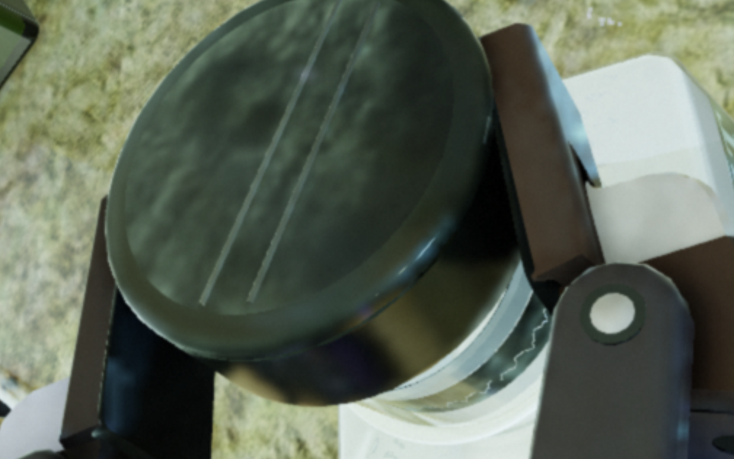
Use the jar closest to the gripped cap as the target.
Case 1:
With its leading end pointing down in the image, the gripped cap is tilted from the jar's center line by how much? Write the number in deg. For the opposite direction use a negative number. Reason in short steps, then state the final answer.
Leading end at (348, 210)
10 mm back along its center line: (314, 174)
If it were straight, that would be at (302, 189)
The difference has a component of 18.0 px up in the image
At about 7.64 px/mm, that's 18.0 / 7.64 = 2.4 mm
Its tail end leans asin(2.4 / 10) = 14° that way, so its leading end points down in the image
=> 14
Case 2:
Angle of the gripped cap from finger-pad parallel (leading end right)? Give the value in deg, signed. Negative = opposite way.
0
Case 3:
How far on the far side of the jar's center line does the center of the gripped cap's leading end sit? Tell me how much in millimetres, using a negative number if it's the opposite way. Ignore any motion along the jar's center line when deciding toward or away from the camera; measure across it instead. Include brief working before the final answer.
Leading end at (348, 210), jar at (382, 227)
Gap along the axis ≈ 8.5 mm
Pushed straight on, it lands at (384, 227)
Its miss has a component of 1.0 px closer to the camera
Scale that way ≈ 5.32 px/mm
Offset = 1.0 / 5.32 = 0.2 mm
=> -0.2
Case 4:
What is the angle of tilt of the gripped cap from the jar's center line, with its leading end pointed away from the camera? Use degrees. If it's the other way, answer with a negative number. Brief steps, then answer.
Leading end at (348, 210)
10 mm back along its center line: (314, 174)
If it were straight, that would be at (302, 189)
The difference has a component of 3.3 px closer to the camera
At about 5.37 px/mm, that's 3.3 / 5.37 = 0.6 mm
Its tail end leans asin(0.6 / 10) = 3° that way, so its leading end points farther from the camera
=> 3
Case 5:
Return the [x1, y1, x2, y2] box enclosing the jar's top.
[259, 74, 533, 402]
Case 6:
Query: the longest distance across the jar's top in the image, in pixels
341 px
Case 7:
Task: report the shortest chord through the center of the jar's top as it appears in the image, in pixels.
262 px
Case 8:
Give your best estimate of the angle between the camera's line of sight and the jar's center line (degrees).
40 deg
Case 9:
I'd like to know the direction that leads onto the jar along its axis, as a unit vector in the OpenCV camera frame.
[0.61, 0.38, 0.70]
